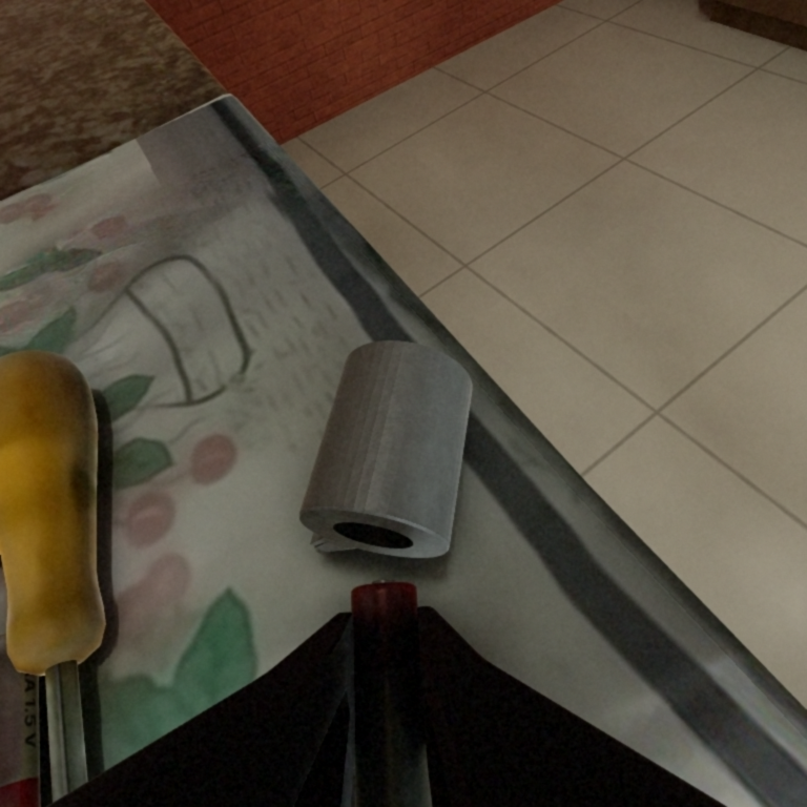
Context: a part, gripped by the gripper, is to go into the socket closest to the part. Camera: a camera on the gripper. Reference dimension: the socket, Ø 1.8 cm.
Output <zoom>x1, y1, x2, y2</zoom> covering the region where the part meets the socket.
<zoom>190, 407, 590, 807</zoom>
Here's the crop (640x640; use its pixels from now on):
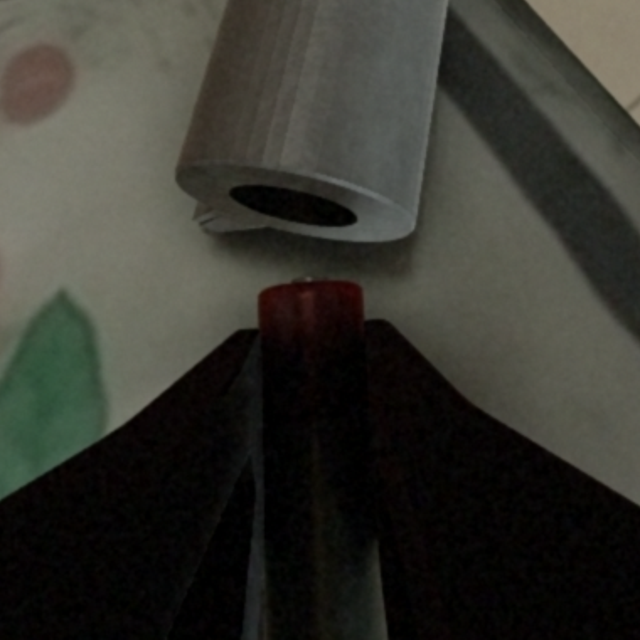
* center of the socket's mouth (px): x=292, y=207
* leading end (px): x=309, y=278
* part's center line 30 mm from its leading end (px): x=323, y=549
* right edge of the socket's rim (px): x=357, y=221
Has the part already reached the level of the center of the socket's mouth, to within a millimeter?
no
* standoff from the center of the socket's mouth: 8.3 mm
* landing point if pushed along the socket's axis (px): x=322, y=216
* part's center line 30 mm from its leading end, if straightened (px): x=255, y=546
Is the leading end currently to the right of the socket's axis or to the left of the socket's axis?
right
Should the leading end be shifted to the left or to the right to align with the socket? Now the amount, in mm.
left, 4.2 mm
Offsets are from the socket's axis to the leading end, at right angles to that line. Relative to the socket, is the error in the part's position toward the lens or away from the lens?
Away from the lens
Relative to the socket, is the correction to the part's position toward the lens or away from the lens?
Toward the lens
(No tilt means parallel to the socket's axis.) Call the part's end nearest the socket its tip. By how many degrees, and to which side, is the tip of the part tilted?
15° to the left
